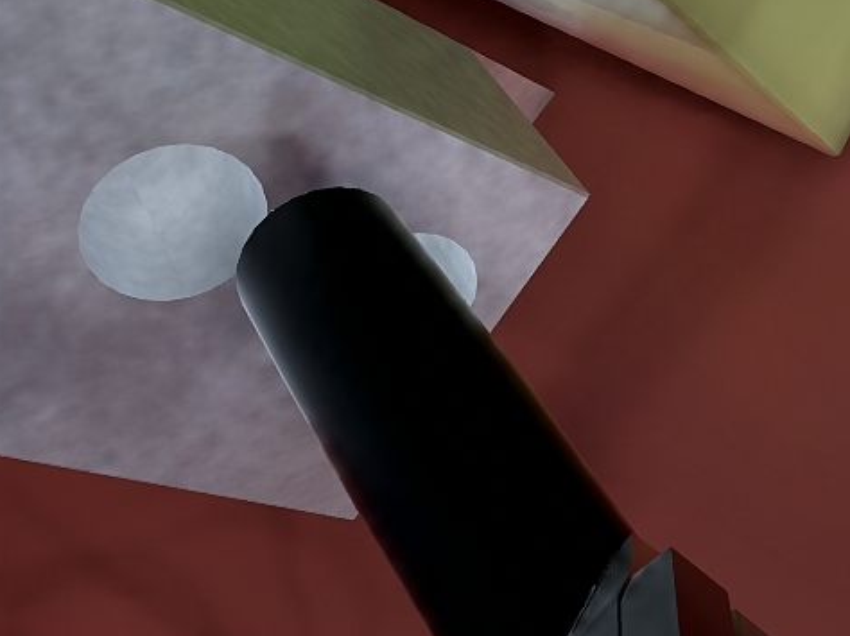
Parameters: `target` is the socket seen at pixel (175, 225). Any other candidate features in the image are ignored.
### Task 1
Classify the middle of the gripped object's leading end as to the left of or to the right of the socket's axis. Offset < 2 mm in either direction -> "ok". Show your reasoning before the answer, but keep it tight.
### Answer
Leading end at [320, 259], socket at [175, 225]
Gap along the axis ≈ 17.2 mm
Pushed straight in, it lands at [269, 174]
Its miss has a component of 106.8 px right
Scale that way ≈ 8.74 px/mm
Offset = 106.8 / 8.74 = 12.2 mm
So: right
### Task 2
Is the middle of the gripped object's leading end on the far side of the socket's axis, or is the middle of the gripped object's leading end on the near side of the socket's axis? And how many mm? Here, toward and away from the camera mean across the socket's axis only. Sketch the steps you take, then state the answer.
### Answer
Leading end at [320, 259], socket at [175, 225]
Gap along the axis ≈ 17.2 mm
Pushed straight in, it lands at [269, 174]
Its miss has a component of 4.4 px to the near side
Scale that way ≈ 7.09 px/mm
Offset = 4.4 / 7.09 = 0.6 mm
So: near side, 0.6 mm
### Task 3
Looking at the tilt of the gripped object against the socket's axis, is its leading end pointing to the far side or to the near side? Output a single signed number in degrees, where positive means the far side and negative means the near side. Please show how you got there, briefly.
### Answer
If it were straight, the gripped object would be seen about 41° from end-on
It's seen about 41° from end-on
Its tail end leans 41 - 41 = 0°
So: 0
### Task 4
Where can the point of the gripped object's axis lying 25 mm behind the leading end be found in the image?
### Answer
[413, 398]
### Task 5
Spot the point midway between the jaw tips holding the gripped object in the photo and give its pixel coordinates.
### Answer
[588, 634]
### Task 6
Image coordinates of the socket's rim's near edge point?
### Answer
[133, 155]
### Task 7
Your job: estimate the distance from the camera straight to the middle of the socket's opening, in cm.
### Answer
18.1 cm
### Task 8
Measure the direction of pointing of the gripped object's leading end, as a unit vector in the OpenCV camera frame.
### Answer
[-0.51, -0.64, 0.57]
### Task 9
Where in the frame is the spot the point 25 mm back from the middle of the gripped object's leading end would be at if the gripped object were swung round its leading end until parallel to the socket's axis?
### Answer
[407, 402]
